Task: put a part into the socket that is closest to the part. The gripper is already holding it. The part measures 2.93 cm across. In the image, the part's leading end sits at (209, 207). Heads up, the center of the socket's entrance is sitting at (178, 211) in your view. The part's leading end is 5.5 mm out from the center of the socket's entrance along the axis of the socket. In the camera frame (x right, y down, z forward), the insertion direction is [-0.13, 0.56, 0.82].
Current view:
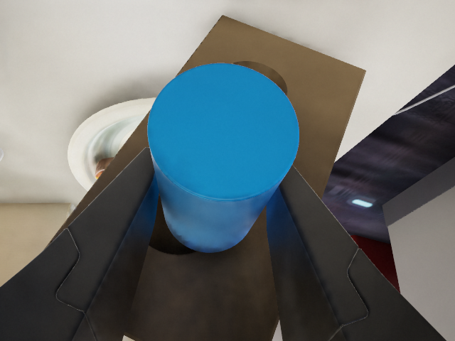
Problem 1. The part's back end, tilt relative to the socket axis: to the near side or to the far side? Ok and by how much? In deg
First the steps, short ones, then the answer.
If it were straight, the part would be seen about 30° from end-on
It's seen about 15° from end-on
Its back end leans 30 - 15 = 15° to the near side, so its leading end points to the far side
So: near side, 15°

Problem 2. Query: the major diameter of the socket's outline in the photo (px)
92 px

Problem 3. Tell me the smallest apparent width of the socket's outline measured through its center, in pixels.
81 px

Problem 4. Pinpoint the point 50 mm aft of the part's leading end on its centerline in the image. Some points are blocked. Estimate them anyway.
(220, 146)

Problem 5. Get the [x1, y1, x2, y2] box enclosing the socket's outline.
[131, 173, 224, 254]

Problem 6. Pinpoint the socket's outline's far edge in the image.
(185, 173)

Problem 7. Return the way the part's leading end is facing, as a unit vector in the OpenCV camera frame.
[-0.09, 0.34, 0.94]

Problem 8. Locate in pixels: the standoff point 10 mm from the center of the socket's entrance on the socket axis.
(180, 196)

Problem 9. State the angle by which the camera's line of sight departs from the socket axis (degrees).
29°

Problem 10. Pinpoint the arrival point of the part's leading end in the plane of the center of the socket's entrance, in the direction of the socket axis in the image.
(207, 215)
